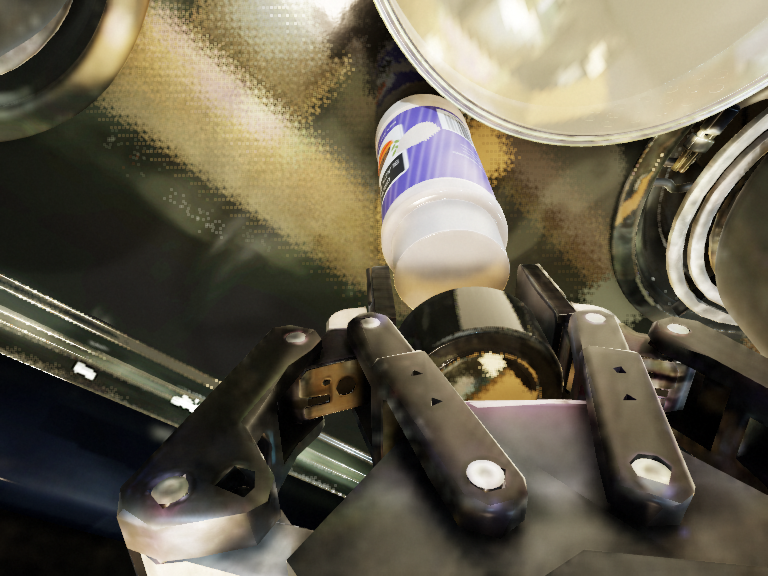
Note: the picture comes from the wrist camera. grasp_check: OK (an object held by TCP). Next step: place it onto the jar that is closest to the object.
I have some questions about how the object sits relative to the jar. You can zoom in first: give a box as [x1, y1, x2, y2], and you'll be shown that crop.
[250, 160, 540, 450]
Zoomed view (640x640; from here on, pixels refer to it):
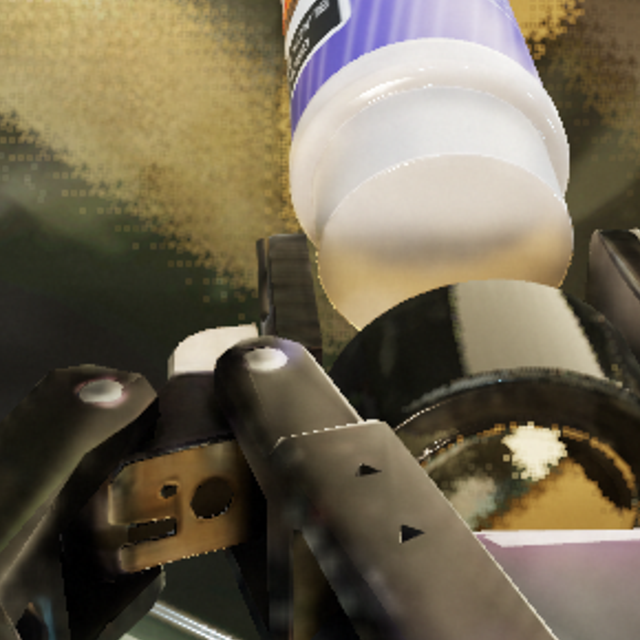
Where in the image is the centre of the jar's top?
(445,260)
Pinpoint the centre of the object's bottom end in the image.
(478,419)
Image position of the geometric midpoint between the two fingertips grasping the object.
(441,287)
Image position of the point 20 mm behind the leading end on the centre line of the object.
(508,522)
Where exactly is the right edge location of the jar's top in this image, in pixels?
(575,233)
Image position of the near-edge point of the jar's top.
(423,157)
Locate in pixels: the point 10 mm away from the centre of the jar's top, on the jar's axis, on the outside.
(454,306)
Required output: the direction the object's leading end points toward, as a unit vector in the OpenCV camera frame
[-0.04, -0.50, 0.86]
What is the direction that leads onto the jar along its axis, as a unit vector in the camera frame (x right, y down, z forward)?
[-0.03, -0.67, 0.75]
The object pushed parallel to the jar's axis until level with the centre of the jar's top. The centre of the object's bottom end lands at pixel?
(451,291)
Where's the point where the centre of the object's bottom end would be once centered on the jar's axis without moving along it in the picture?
(472,387)
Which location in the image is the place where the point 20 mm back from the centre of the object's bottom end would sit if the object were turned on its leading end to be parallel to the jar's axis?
(504,544)
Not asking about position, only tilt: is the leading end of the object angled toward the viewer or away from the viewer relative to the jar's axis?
Away
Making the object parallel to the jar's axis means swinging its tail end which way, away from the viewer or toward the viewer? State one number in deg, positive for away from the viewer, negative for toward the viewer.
11
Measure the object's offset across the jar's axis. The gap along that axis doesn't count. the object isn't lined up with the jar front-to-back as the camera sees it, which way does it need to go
forward, toward the camera
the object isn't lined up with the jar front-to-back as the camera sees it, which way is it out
back, away from the camera
